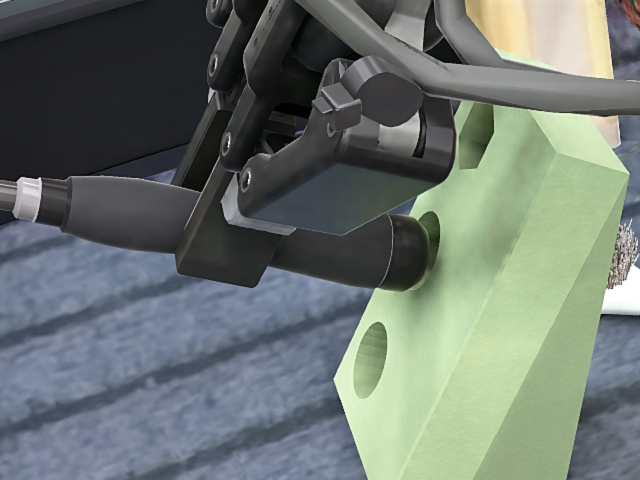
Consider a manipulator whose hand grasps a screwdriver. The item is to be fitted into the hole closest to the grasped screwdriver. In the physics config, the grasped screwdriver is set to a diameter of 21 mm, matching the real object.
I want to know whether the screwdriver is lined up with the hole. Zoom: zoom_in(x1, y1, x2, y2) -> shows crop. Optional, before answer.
zoom_in(220, 120, 480, 380)
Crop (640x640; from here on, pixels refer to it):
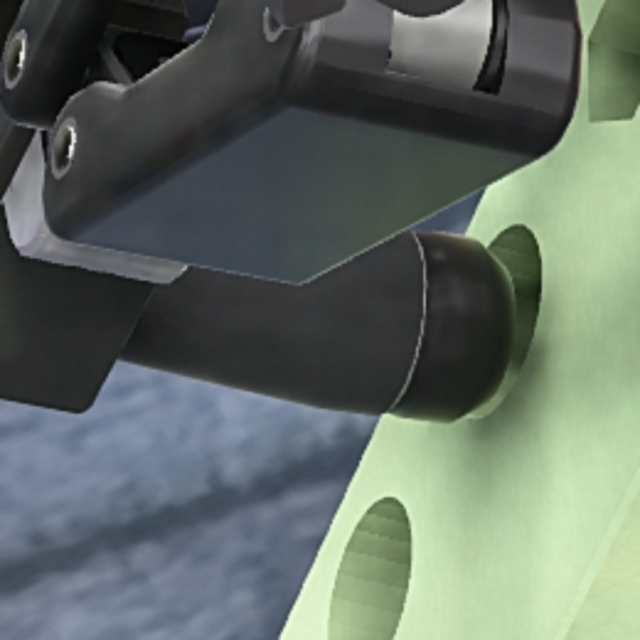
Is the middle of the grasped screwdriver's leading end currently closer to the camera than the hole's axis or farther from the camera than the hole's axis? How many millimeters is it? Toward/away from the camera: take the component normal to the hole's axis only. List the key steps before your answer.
Leading end at (500, 336), hole at (495, 321)
Gap along the axis ≈ 1.7 mm
Pushed straight in, it lands at (513, 340)
Its miss has a component of 22.0 px closer to the camera
Scale that way ≈ 3.55 px/mm
Offset = 22.0 / 3.55 = 6.2 mm
Answer: Closer, 6.2 mm
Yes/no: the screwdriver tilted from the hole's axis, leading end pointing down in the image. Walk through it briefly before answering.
Leading end at (500, 336)
30 mm back along its center line: (243, 299)
If it were straight, that would be at (250, 270)
The difference has a component of 29.5 px down in the image
At about 9.31 px/mm, that's 29.5 / 9.31 = 3.2 mm
Its rear end leans asin(3.2 / 30) = 6° that way, so its leading end points up in the image
Answer: No
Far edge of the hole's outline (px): (458, 311)
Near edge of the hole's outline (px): (534, 331)
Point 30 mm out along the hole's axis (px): (249, 256)
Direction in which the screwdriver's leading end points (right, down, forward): [0.94, 0.14, 0.32]
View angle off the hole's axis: 67°
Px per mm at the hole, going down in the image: 9.0
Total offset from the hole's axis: 6.4 mm
